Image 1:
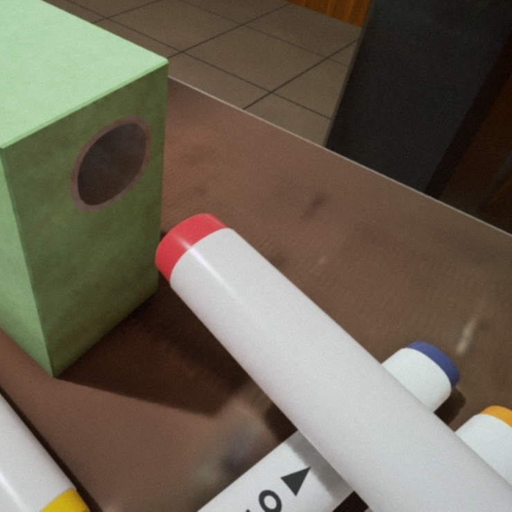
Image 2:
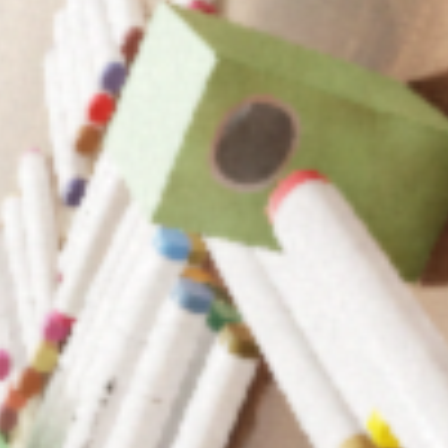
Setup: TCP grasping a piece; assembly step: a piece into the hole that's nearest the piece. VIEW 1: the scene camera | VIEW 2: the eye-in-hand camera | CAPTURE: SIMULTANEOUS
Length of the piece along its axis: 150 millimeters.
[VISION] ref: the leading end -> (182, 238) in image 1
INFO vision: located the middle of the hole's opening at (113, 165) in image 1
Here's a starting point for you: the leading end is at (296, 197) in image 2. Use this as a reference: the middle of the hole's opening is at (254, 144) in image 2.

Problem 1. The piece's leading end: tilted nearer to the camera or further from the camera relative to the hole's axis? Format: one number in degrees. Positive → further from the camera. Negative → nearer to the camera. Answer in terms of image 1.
1

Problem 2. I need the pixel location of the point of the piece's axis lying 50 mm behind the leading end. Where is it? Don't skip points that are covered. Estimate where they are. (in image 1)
(405, 462)

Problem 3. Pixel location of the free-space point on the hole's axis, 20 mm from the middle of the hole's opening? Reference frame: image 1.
(189, 212)

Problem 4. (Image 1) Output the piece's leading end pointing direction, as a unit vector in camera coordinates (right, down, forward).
[-0.63, -0.64, 0.44]

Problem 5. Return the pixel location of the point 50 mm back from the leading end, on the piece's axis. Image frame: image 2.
(397, 351)

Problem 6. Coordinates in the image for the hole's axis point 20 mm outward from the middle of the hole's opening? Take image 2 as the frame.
(283, 177)

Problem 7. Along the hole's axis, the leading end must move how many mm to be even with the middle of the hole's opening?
21.2 mm

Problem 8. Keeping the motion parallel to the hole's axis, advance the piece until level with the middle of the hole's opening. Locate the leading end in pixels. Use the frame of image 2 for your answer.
(265, 160)

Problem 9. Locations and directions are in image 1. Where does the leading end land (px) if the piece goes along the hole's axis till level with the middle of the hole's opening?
(103, 186)

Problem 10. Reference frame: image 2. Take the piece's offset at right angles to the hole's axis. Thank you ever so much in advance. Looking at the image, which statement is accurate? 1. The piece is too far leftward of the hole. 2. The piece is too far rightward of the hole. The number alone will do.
2

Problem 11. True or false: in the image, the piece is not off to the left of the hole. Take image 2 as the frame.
True
